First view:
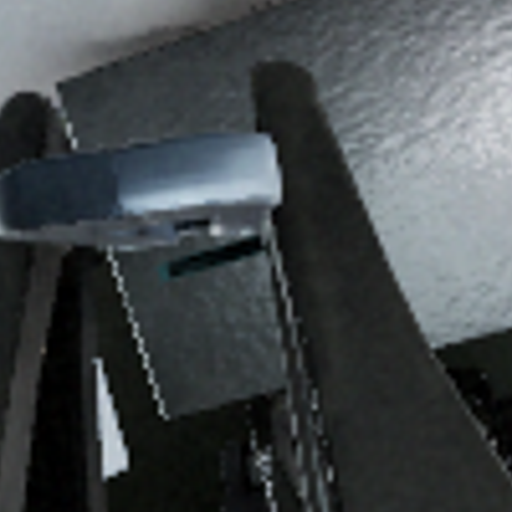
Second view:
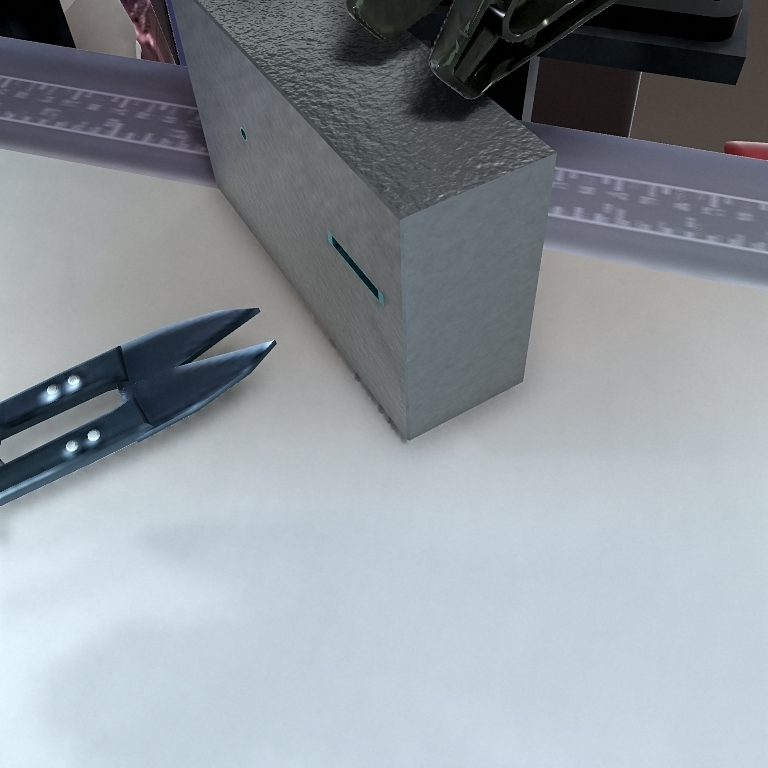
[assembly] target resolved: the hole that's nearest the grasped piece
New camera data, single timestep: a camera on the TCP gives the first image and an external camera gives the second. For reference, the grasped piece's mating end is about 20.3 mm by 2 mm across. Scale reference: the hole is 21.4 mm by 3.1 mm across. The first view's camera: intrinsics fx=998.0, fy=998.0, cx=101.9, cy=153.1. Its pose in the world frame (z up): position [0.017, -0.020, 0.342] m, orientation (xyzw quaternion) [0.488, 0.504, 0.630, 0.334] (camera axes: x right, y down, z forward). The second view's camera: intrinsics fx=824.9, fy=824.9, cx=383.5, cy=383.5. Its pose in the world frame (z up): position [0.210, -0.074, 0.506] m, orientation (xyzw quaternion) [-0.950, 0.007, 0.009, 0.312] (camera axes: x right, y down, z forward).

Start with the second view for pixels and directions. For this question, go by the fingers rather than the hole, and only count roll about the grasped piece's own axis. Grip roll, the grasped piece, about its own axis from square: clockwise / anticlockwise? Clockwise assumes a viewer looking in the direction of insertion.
anticlockwise
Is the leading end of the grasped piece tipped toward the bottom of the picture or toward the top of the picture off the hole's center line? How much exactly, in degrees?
up, 2°
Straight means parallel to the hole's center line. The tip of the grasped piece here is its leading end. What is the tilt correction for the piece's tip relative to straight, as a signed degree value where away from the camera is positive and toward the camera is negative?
+10°
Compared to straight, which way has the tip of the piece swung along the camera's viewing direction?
Toward the camera
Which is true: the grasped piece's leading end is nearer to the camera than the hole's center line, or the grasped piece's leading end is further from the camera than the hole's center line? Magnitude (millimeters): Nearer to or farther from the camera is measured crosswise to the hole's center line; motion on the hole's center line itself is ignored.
further, 7.7 mm
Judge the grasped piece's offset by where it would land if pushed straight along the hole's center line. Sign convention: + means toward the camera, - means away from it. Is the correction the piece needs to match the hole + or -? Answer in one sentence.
The correction is +.
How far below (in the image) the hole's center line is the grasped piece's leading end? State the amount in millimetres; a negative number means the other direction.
4.2
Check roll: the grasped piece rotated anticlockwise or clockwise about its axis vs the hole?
clockwise
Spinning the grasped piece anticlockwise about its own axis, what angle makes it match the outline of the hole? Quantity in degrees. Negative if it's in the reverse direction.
9
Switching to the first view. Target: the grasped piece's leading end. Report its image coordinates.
(205, 229)
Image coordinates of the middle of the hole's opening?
(219, 256)
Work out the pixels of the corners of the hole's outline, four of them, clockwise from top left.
(166, 263), (268, 233), (273, 248), (171, 278)
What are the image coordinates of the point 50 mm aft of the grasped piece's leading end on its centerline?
(185, 218)
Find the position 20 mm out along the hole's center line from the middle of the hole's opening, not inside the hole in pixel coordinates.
(209, 275)
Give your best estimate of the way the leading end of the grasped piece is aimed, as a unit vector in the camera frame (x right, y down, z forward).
[0.15, 0.10, 0.98]
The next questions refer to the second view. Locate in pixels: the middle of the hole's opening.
(354, 266)
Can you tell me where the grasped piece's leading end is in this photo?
(267, 325)
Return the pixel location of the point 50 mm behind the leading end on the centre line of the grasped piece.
(64, 424)
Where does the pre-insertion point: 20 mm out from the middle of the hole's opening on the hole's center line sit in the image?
(275, 301)
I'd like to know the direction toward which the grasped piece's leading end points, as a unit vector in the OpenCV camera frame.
[0.89, -0.45, 0.11]
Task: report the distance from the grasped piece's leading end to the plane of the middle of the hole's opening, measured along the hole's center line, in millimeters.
22.3 mm
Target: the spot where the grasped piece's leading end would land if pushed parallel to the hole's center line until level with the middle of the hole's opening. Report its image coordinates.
(352, 287)
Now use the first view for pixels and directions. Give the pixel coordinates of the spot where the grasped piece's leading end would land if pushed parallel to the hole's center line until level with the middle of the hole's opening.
(216, 213)
